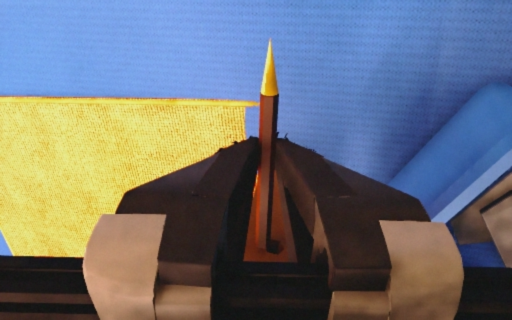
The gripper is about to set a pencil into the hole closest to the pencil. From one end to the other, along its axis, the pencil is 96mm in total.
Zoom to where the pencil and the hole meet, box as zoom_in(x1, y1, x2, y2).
zoom_in(200, 180, 300, 280)
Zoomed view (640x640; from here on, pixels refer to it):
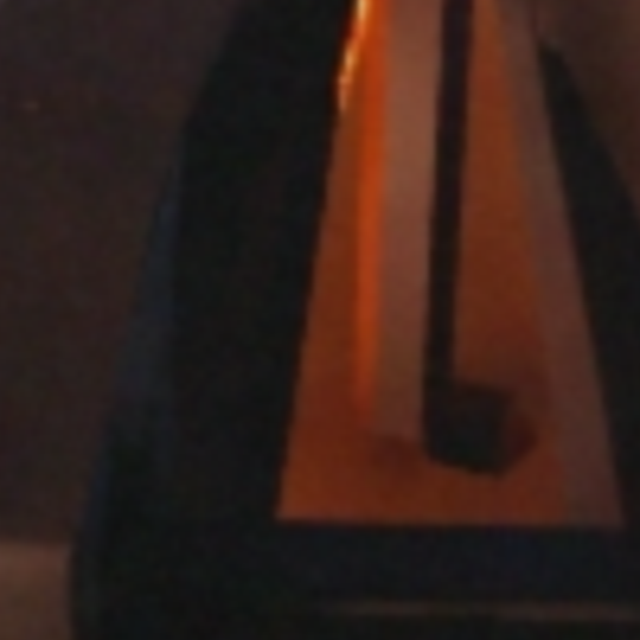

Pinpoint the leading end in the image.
(401, 411)

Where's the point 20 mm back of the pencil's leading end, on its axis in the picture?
(412, 199)

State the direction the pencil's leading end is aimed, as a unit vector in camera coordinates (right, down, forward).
[-0.03, 0.84, 0.54]

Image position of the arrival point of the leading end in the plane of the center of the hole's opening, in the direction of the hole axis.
(396, 431)

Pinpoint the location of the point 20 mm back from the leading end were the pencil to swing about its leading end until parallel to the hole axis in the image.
(456, 205)

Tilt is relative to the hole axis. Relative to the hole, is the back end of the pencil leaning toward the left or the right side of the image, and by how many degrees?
Toward the left side, 9 degrees

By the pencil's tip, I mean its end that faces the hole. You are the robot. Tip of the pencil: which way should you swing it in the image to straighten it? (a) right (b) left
b

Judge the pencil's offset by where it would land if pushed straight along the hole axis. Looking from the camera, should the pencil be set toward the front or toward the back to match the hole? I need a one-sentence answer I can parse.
It should be set toward the back.
